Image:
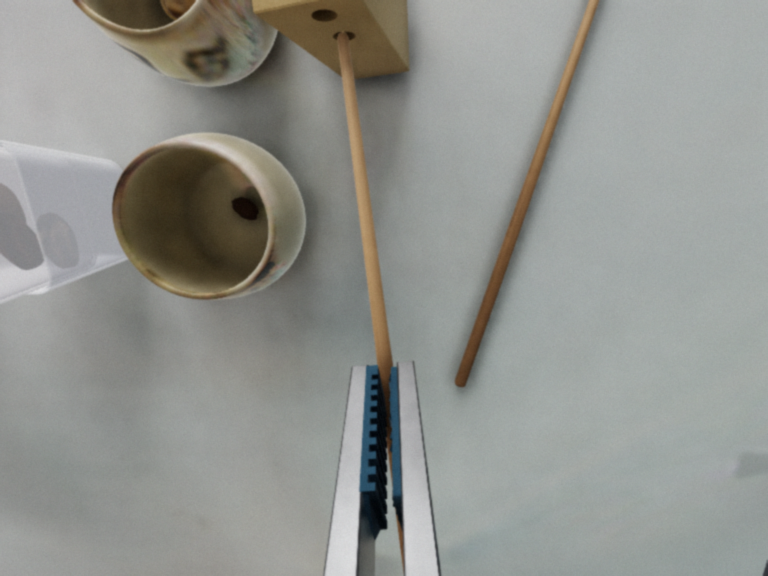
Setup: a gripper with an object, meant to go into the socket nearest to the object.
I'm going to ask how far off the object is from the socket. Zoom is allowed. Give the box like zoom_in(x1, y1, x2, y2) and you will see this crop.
zoom_in(250, 0, 420, 170)
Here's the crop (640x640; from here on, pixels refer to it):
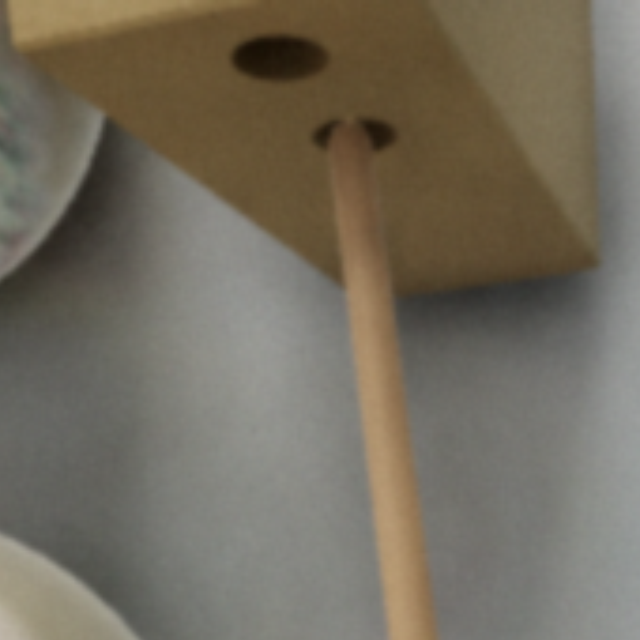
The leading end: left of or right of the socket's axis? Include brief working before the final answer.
Leading end at x=347, y=125, socket at x=280, y=59
Gap along the axis ≈ 4.1 mm
Pushed straight in, it lands at x=343, y=70
Its miss has a component of 61.3 px right
Scale that way ≈ 11.64 px/mm
Offset = 61.3 / 11.64 = 5.3 mm
So: Right
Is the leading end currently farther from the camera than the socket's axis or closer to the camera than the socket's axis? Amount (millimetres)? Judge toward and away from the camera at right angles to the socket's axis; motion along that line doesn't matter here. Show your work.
Leading end at x=347, y=125, socket at x=280, y=59
Gap along the axis ≈ 4.1 mm
Pushed straight in, it lands at x=343, y=70
Its miss has a component of 12.6 px farther from the camera
Scale that way ≈ 5.36 px/mm
Offset = 12.6 / 5.36 = 2.4 mm
So: Farther, 2.4 mm
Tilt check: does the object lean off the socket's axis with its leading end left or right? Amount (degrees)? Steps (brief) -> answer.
Leading end at x=347, y=125
30 mm back along its center line: x=393, y=478
If it were straight, that would be at x=376, y=493
The difference has a component of 16.5 px right
At about 10.81 px/mm, that's 16.5 / 10.81 = 1.5 mm
Its back end leans asin(1.5 / 30) = 3° that way, so its leading end points left
So: Left, 3 deg
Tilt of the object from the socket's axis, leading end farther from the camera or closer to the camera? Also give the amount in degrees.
Farther, 10 deg
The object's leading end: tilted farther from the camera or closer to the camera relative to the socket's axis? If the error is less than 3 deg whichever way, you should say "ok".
Farther
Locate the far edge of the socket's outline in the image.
x=283, y=81
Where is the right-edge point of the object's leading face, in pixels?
x=368, y=123
